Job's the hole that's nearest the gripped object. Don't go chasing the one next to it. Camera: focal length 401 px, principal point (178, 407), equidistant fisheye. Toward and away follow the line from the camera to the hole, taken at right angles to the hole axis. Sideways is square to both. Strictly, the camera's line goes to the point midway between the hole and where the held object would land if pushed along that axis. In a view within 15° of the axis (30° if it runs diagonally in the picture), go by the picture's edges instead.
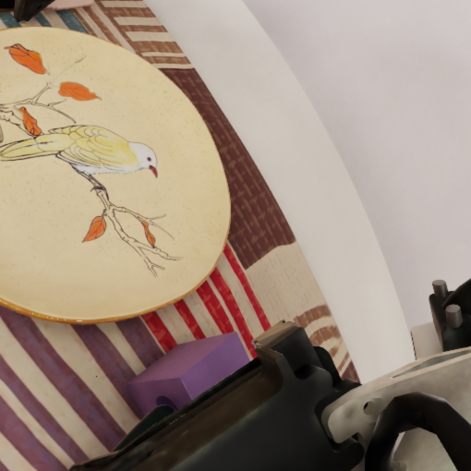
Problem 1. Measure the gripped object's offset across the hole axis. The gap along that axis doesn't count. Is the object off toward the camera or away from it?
toward
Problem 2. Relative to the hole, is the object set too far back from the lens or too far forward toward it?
Too far forward toward the lens, 7 mm.
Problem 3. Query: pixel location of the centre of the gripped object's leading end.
(172, 410)
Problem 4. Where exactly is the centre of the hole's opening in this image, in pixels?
(170, 412)
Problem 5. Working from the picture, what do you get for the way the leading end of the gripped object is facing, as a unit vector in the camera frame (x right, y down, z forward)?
[0.61, -0.64, 0.46]
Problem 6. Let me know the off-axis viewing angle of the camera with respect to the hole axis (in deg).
60°
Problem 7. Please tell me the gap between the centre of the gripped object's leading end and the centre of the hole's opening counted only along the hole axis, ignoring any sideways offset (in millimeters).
2 mm
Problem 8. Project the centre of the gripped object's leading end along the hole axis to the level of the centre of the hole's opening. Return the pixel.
(175, 408)
